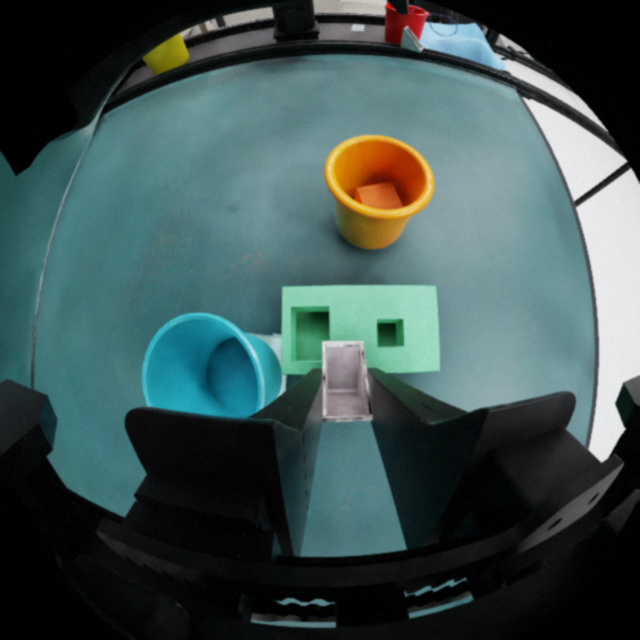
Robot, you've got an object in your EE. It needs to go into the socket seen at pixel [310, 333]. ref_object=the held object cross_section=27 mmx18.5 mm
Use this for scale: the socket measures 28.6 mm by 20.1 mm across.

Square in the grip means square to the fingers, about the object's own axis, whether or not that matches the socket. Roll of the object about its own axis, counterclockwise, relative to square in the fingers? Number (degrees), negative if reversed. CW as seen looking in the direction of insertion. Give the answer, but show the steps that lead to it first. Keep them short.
Across its leading end, its midline runs from (322, 369) to (361, 368)
Square in the fingers, that would run from (322, 369) to (361, 368)
So it's rolled about 0°
Answer: 0

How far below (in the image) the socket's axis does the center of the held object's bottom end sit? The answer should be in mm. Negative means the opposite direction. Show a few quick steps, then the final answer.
Leading end at (342, 368), socket at (310, 333)
Gap along the axis ≈ 11.2 mm
Pushed straight in, it lands at (341, 367)
Its miss has a component of 33.6 px down in the image
Scale that way ≈ 1.96 px/mm
Offset = 33.6 / 1.96 = 17.1 mm
Answer: 17.1

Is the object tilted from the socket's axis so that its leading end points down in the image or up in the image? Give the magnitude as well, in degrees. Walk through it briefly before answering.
Leading end at (342, 368)
30 mm back along its center line: (348, 388)
If it were straight, that would be at (344, 374)
The difference has a component of 13.7 px down in the image
At about 2.81 px/mm, that's 13.7 / 2.81 = 4.9 mm
Its rear end leans asin(4.9 / 30) = 9° that way, so its leading end points up in the image
Answer: Up, 9 degrees

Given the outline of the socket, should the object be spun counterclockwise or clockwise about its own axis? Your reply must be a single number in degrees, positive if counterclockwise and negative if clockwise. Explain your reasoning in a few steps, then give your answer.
Across its leading end, its midline runs from (322, 369) to (361, 368)
Matched to the socket, that would run from (322, 369) to (361, 368)
So it's rolled about 0°
Answer: 0

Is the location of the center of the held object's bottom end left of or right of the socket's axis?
Right

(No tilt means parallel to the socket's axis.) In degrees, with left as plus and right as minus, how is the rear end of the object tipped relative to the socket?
-3°
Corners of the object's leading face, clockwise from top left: (322, 340), (362, 339), (361, 395), (322, 396)
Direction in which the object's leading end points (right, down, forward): [0.01, -0.04, 1.00]
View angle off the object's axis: 14 degrees
